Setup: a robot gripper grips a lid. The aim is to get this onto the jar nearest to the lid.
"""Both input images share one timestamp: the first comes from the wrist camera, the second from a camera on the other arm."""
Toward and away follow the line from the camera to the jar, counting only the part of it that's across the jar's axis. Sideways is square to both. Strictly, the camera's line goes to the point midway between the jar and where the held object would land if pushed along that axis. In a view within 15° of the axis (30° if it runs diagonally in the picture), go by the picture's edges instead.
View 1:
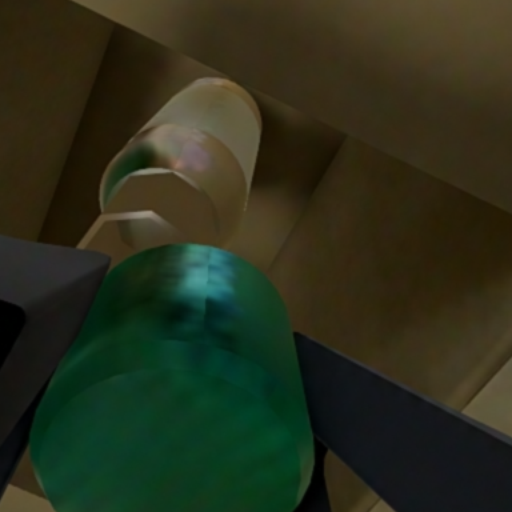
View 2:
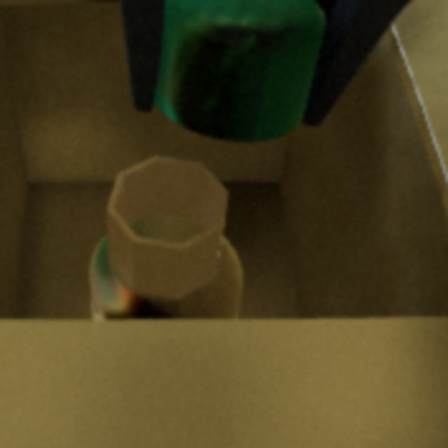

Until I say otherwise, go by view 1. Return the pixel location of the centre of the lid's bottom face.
(188, 336)

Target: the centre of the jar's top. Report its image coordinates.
(138, 267)

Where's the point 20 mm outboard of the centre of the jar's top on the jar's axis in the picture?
(103, 338)

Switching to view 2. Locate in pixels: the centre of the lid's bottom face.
(227, 93)

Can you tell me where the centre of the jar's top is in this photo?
(168, 199)

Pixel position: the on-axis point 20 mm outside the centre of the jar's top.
(171, 133)

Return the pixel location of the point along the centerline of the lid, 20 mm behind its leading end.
(243, 9)

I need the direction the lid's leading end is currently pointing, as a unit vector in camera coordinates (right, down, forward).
[-0.08, 0.66, 0.75]

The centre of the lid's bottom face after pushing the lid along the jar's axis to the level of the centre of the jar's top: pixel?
(218, 168)

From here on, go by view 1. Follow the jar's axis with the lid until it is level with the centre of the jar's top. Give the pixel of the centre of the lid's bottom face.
(209, 256)

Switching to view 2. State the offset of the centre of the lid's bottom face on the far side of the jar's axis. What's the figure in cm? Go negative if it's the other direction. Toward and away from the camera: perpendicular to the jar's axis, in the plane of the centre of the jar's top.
1.1

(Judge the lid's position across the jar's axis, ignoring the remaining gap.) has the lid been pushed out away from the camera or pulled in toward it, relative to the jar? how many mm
pushed out away from the camera, 11 mm

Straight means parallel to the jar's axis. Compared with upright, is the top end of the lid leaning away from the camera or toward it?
away

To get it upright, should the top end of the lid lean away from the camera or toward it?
toward

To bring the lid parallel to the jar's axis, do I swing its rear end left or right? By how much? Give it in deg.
left, 4°

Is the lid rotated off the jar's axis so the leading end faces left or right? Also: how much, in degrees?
left, 4°
